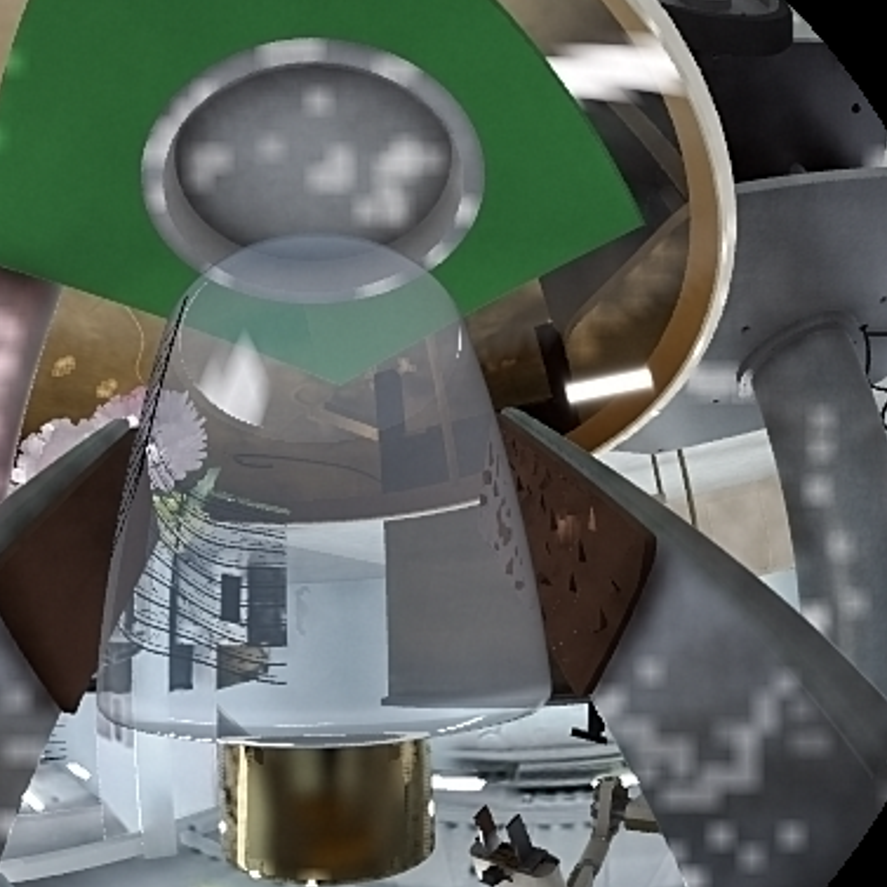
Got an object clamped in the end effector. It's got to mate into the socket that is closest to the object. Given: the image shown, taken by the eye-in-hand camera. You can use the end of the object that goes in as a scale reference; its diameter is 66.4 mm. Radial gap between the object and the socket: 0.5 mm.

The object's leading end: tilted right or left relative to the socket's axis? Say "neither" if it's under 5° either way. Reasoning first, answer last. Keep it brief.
Leading end at (315, 357)
50 mm back along its center line: (320, 581)
If it were straight, that would be at (316, 591)
The difference has a component of 3.8 px right
At about 5.73 px/mm, that's 3.8 / 5.73 = 0.7 mm
Its rear end leans asin(0.7 / 50) = 1° that way, so its leading end points left
So: neither

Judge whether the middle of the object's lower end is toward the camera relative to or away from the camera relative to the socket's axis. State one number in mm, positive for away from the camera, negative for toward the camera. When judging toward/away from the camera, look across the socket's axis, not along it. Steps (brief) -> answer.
Leading end at (315, 357), socket at (312, 198)
Gap along the axis ≈ 30.8 mm
Pushed straight in, it lands at (315, 260)
Its miss has a component of 61.9 px away from the camera
Scale that way ≈ 3.0 px/mm
Offset = 61.9 / 3.0 = 20.6 mm
So: 20.6

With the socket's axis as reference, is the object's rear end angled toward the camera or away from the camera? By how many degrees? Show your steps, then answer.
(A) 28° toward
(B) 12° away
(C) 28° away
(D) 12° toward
If it were straight, the object would be seen about 57° from end-on
It's seen about 45° from end-on
Its rear end leans 57 - 45 = 12° toward the camera, so its leading end points away from the camera
So: D

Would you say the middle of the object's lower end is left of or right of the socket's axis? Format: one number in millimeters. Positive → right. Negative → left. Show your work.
Leading end at (315, 357), socket at (312, 198)
Gap along the axis ≈ 30.8 mm
Pushed straight in, it lands at (315, 260)
Its miss has a component of 3.1 px right
Scale that way ≈ 4.17 px/mm
Offset = 3.1 / 4.17 = 0.7 mm
So: 0.7
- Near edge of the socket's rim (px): (313, 61)
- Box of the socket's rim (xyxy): [162, 62, 462, 292]
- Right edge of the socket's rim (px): (459, 206)
